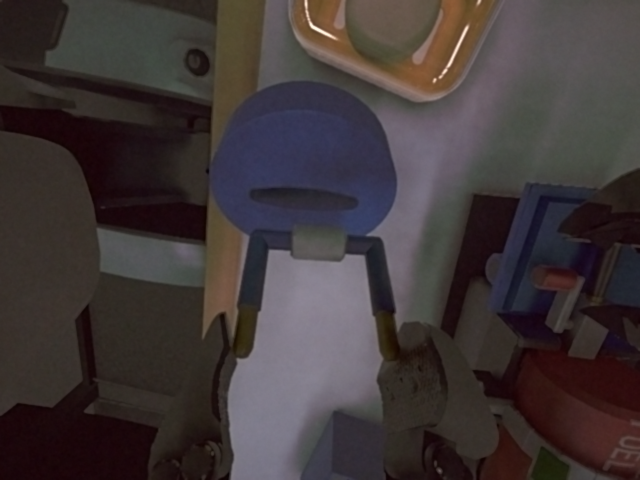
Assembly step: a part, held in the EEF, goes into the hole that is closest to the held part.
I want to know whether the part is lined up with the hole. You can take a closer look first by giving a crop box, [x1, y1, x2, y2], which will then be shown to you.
[150, 90, 480, 420]
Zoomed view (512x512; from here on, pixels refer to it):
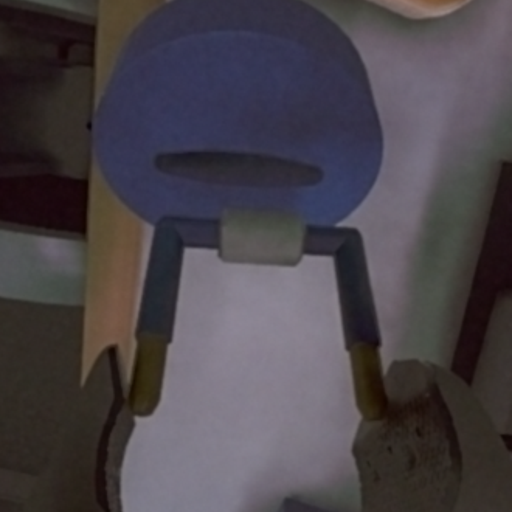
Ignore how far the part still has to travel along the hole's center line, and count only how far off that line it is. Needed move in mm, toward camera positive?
-12.6 mm
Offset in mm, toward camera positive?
12.6 mm
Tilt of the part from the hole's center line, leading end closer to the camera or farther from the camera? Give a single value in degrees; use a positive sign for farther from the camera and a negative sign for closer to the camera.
0
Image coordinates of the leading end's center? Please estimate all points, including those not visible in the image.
[260, 216]
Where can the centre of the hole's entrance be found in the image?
[239, 169]
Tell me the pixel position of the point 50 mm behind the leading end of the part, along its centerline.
[260, 353]
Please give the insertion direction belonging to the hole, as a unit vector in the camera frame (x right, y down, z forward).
[0.00, -0.79, 0.61]
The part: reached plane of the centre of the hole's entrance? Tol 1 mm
No
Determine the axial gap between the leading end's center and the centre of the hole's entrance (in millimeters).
35.7 mm
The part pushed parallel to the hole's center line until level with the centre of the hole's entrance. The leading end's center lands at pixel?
[261, 147]
